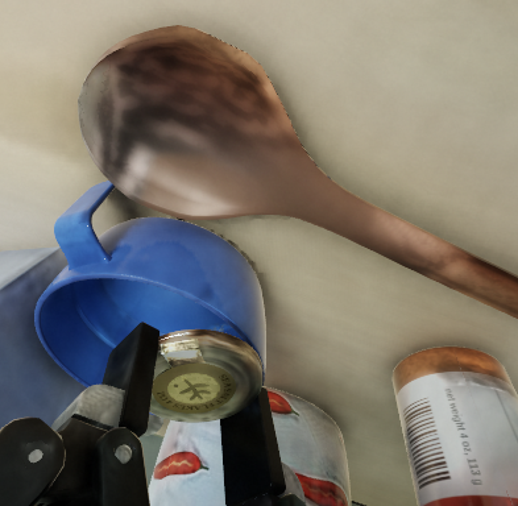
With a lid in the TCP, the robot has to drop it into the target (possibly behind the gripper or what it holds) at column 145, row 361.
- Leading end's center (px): (195, 373)
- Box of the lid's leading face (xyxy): [129, 328, 262, 409]
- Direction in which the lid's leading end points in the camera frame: [-0.03, -0.58, 0.81]
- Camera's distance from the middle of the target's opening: 16.9 cm
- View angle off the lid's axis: 55°
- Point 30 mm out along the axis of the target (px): (119, 427)
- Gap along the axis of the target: 14 mm
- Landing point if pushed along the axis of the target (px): (204, 341)

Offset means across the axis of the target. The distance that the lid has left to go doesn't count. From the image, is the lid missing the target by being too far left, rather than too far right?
No

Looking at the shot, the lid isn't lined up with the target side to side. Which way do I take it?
Left

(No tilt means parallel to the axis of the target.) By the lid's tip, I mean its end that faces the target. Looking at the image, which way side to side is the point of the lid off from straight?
Left

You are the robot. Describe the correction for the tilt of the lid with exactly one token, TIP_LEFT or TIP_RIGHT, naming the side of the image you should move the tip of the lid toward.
TIP_RIGHT

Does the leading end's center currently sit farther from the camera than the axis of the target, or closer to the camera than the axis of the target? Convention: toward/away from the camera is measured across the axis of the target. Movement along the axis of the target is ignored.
Closer

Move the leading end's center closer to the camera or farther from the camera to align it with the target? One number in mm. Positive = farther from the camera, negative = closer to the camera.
29

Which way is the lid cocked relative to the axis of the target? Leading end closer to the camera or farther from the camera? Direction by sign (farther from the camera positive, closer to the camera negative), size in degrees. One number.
7
